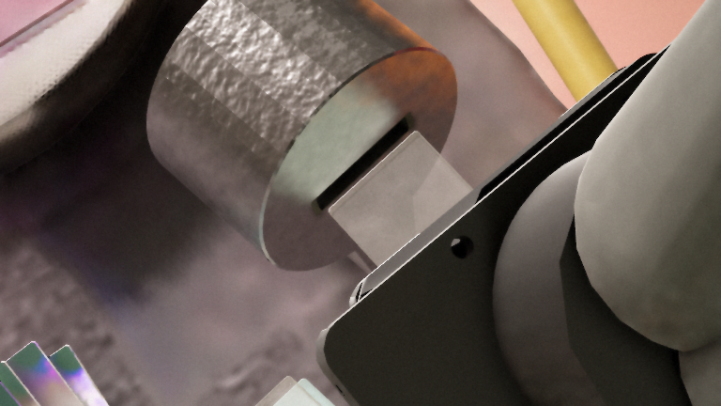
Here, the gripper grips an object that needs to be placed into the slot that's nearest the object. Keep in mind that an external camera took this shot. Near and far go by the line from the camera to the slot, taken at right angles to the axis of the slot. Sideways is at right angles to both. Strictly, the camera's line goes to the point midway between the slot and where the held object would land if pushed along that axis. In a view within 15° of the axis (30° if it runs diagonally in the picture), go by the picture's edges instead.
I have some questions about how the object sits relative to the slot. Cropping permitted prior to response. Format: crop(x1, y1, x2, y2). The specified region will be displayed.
crop(280, 100, 450, 270)
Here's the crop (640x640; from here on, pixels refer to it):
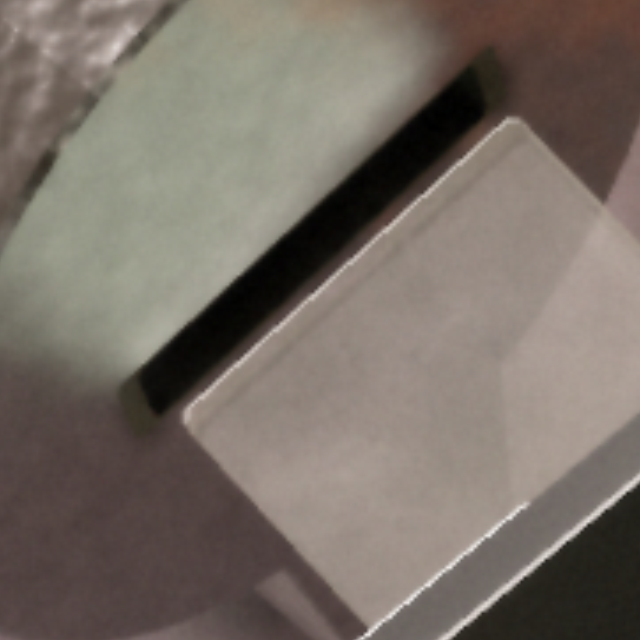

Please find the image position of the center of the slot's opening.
(314, 241)

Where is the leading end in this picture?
(351, 272)

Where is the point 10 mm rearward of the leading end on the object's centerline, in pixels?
(452, 381)

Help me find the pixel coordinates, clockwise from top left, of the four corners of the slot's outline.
(136, 374), (473, 62), (488, 111), (155, 420)

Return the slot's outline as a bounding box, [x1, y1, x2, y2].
[136, 62, 488, 420]

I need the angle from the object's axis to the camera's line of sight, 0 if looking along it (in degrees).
72

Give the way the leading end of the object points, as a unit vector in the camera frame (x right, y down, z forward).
[-0.65, -0.70, 0.31]

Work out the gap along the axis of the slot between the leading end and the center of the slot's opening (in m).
0.004

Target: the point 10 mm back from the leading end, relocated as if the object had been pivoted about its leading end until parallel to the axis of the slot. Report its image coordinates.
(458, 360)

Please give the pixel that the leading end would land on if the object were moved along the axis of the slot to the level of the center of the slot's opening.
(312, 240)

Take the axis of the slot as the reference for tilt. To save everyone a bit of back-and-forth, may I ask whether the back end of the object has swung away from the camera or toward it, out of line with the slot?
Away

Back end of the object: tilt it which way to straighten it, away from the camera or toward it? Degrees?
Toward the camera, 10°

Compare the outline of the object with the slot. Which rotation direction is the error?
Counterclockwise
